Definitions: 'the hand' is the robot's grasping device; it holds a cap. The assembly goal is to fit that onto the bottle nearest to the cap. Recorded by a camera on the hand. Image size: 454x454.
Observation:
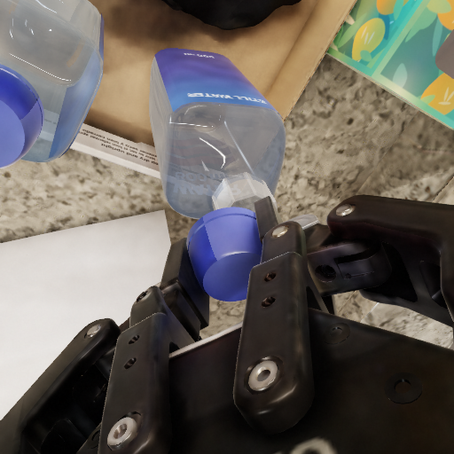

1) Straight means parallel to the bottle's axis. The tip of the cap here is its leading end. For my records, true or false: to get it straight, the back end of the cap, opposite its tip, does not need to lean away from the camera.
True
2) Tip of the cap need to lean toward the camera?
No
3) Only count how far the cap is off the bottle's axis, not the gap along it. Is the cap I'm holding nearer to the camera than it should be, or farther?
It's nearer than it should be.
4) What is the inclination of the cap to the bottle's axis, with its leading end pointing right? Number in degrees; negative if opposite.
2
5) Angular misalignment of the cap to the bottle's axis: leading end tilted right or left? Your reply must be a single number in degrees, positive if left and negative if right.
-2
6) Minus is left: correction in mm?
11.2 mm
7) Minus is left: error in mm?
-11.2 mm
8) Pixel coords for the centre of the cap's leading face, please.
[226, 237]
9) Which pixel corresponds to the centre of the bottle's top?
[249, 219]
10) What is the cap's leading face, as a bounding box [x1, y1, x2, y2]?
[186, 205, 265, 266]
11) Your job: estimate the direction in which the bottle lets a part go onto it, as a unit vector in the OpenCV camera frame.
[-0.20, -0.58, 0.79]
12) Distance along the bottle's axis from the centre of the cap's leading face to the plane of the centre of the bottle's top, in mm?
10.6 mm
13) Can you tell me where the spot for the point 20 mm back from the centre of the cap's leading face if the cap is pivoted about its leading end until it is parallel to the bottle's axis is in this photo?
[238, 272]
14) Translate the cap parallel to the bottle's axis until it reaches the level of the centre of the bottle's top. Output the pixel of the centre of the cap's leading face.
[221, 222]
